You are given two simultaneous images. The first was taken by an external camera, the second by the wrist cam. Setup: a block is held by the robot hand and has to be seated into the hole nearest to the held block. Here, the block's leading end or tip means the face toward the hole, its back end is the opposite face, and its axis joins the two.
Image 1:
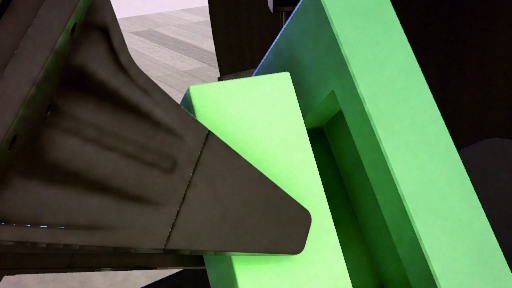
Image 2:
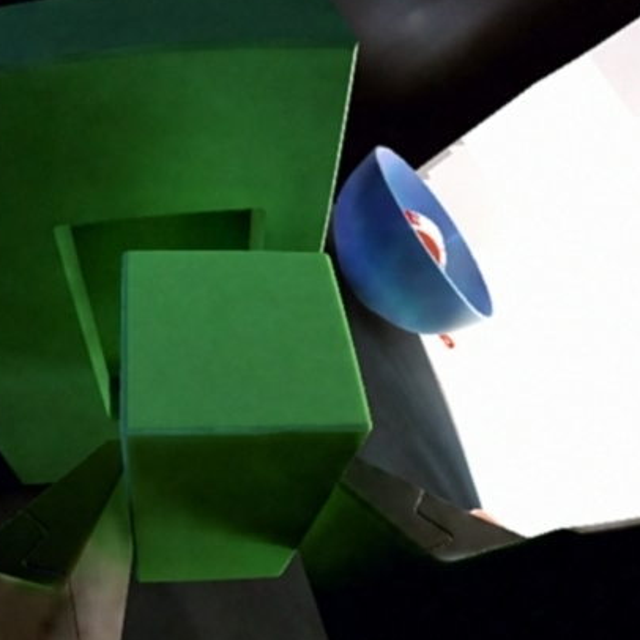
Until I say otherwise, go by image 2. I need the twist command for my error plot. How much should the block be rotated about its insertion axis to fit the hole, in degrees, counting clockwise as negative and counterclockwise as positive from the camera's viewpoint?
5°
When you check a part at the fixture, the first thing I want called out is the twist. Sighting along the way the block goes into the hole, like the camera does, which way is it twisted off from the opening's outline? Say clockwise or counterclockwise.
clockwise
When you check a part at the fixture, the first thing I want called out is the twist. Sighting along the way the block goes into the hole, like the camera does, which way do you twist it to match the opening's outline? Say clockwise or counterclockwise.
counterclockwise
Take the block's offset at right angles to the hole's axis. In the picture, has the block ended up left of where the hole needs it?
No
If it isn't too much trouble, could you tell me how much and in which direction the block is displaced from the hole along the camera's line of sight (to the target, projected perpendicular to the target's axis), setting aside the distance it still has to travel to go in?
9 mm toward the camera
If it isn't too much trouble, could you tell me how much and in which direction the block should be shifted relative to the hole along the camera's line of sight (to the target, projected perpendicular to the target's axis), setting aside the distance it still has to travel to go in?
9 mm away from the camera
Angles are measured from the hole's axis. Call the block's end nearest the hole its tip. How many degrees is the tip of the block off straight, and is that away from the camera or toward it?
2°, away from the camera
